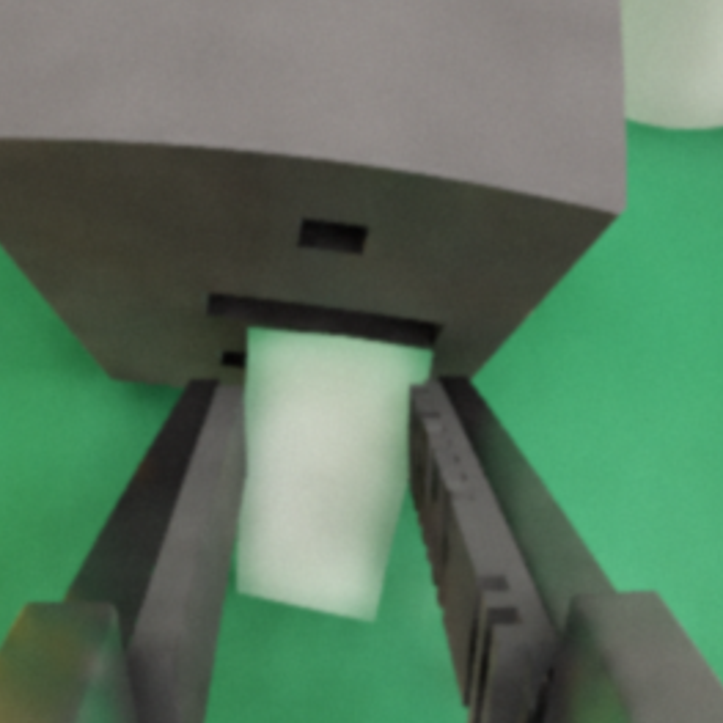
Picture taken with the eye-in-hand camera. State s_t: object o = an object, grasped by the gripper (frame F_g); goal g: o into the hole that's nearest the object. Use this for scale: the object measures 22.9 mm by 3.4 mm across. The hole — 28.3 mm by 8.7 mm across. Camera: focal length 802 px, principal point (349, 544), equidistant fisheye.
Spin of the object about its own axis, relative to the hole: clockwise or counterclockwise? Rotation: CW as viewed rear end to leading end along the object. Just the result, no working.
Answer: Counterclockwise

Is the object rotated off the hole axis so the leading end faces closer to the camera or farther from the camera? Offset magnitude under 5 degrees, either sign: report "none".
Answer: Closer

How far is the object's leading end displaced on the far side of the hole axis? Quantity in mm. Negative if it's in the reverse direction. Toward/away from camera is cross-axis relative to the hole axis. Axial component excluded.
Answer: 5

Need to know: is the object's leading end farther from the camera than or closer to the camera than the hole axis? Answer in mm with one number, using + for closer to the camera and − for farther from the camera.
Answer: -5

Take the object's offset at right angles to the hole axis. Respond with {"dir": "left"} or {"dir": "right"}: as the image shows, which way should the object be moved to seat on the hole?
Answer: {"dir": "left"}

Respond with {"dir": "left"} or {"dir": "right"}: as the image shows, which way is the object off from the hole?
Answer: {"dir": "right"}

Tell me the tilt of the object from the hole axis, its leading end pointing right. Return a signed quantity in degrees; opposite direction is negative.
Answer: 0.8

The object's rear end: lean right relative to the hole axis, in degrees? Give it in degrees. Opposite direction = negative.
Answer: -0.8

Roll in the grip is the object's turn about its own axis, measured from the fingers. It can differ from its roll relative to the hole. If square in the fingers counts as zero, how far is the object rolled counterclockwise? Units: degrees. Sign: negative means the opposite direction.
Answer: 6.8

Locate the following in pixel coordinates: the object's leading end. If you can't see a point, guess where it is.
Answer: (341, 337)

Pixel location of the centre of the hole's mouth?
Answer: (320, 318)

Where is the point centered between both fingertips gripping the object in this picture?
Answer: (329, 426)

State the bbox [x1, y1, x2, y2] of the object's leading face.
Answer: [248, 324, 433, 351]

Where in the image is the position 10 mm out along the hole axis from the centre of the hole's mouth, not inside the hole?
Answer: (310, 399)

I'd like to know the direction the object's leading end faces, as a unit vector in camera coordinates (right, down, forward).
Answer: [0.14, -0.98, -0.15]

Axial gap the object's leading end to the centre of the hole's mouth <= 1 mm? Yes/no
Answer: Yes

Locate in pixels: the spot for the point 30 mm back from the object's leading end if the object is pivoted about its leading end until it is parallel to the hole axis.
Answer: (310, 579)

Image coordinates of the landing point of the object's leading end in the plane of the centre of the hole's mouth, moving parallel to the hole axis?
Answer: (341, 333)

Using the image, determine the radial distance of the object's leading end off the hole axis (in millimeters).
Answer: 5 mm
